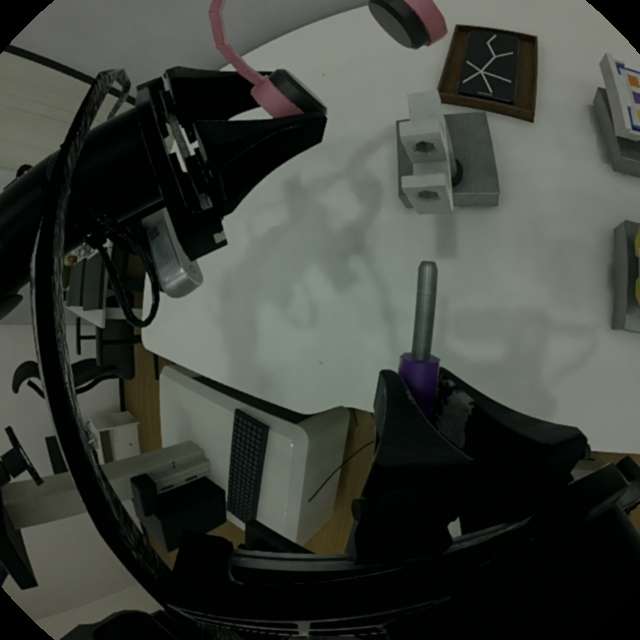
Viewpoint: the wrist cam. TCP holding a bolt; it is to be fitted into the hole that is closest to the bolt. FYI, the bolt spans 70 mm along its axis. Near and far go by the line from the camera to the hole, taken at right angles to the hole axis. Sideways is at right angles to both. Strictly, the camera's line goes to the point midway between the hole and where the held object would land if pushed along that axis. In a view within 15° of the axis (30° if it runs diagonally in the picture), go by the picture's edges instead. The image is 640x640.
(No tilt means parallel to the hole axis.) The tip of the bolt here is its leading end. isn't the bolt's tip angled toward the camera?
yes

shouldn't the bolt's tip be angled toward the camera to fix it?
no

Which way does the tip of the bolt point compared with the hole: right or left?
Right

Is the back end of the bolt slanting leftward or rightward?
It slants leftward.

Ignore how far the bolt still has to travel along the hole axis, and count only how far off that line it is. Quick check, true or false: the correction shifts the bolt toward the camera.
False

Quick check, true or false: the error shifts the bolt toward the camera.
True

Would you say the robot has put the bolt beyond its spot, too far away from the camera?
No
